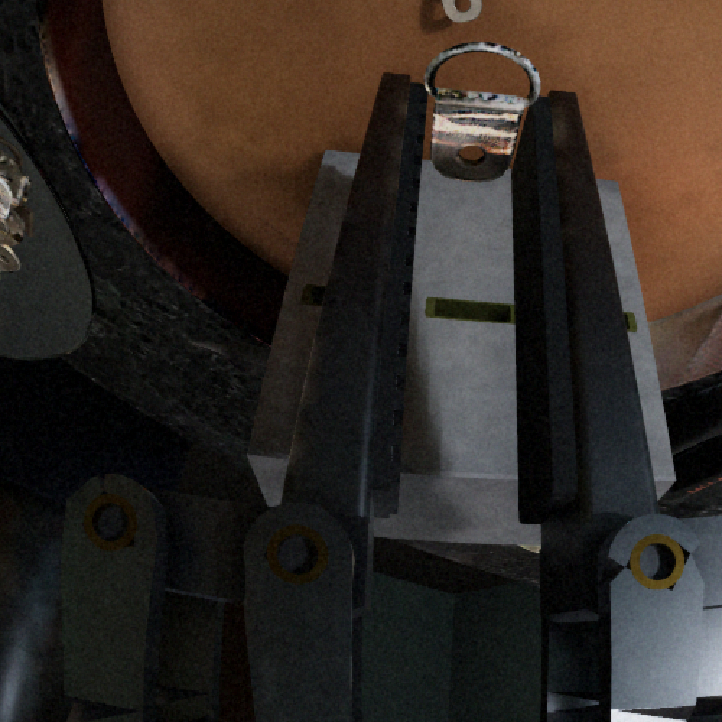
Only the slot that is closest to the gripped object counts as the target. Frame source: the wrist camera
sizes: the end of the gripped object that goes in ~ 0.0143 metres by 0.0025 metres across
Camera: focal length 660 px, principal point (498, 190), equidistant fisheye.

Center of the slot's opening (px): (472, 310)
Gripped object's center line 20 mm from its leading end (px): (480, 96)
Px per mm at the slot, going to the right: 4.7
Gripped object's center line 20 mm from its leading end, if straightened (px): (481, 87)
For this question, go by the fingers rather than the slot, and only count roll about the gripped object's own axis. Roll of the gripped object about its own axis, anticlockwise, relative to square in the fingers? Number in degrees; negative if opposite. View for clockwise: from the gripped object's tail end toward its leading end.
-1.7
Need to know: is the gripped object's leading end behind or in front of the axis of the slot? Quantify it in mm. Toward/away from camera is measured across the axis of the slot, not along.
3.6 mm behind
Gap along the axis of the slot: 32.3 mm
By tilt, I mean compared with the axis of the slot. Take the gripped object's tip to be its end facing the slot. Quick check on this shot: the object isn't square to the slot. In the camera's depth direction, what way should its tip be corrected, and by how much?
Toward the camera, 7.1°
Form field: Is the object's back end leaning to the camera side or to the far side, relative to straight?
The back end leans 7.1° to the camera side.
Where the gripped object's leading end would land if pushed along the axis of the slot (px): (450, 293)
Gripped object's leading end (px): (467, 180)
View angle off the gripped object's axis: 42.4 deg
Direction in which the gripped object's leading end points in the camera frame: [-0.14, 0.66, 0.74]
